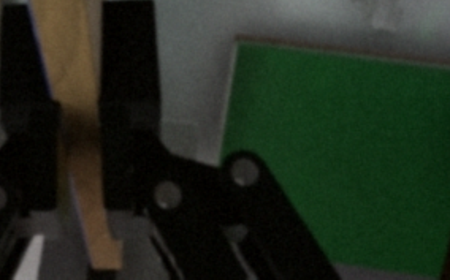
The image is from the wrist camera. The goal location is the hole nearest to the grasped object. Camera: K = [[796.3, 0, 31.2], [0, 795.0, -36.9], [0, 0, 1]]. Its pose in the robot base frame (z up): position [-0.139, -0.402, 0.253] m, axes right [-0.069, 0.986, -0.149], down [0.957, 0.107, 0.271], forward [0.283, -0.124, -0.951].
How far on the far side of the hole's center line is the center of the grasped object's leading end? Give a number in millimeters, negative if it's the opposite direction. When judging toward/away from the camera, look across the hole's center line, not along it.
-0.1
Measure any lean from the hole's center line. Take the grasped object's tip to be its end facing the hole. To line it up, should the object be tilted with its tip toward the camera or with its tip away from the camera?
Tilt it 5° with its tip toward the camera.
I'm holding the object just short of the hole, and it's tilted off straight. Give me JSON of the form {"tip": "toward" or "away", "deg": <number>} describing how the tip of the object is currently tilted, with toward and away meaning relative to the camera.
{"tip": "away", "deg": 5}
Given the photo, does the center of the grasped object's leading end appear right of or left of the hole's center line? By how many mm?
0.1 mm left
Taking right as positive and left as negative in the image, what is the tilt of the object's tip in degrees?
5°
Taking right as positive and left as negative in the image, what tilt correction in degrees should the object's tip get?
-5°
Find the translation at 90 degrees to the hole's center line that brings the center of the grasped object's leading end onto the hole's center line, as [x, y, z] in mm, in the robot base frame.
[-0.1, 0.1, -0.1]
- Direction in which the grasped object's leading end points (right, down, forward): [0.13, 0.59, 0.80]
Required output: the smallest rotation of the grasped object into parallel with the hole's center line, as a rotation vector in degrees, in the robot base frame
[-3, -5, -4]
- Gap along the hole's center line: 10.2 mm
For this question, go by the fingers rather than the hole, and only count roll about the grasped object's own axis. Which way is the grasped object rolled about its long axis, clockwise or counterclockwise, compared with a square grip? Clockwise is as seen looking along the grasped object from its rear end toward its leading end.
Clockwise
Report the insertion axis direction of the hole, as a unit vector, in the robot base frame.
[0.84, 0.00, -0.54]
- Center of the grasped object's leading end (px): [107, 216]
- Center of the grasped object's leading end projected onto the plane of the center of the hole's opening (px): [105, 233]
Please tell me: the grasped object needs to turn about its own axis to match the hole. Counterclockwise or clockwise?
Clockwise
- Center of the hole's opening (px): [106, 233]
